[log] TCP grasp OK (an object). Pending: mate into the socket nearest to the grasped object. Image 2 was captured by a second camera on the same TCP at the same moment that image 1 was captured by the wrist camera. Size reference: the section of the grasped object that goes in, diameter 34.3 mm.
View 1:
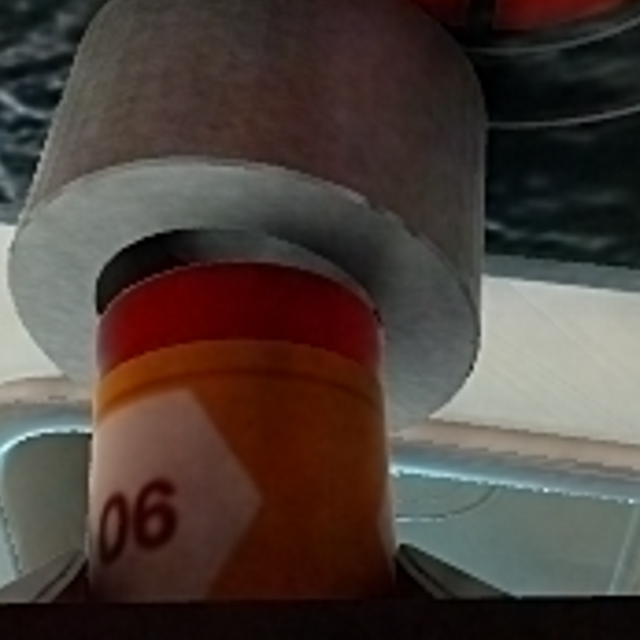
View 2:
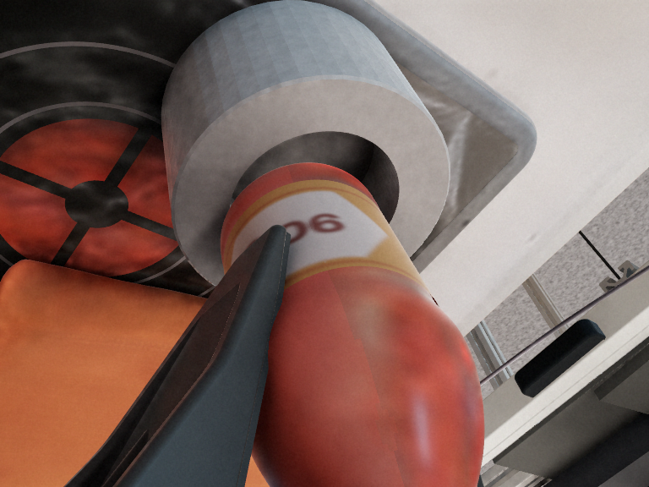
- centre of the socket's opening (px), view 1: [236, 322]
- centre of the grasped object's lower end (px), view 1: [238, 321]
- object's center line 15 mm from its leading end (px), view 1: [239, 441]
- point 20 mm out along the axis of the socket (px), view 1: [210, 465]
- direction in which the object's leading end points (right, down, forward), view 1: [0.00, -0.76, 0.65]
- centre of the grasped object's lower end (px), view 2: [301, 234]
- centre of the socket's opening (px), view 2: [316, 206]
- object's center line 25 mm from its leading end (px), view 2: [324, 298]
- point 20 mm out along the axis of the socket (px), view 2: [339, 269]
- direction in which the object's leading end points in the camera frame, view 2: [-0.19, -0.47, 0.86]
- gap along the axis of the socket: 3.7 mm
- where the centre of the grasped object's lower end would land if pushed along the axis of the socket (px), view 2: [297, 223]
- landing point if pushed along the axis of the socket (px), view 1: [242, 296]

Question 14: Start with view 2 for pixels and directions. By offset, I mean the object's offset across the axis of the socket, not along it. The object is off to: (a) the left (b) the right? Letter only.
a

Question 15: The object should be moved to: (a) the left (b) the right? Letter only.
b

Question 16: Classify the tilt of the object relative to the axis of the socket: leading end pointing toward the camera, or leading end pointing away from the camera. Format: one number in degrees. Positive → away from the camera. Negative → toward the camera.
12.6

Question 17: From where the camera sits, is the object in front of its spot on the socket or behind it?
behind
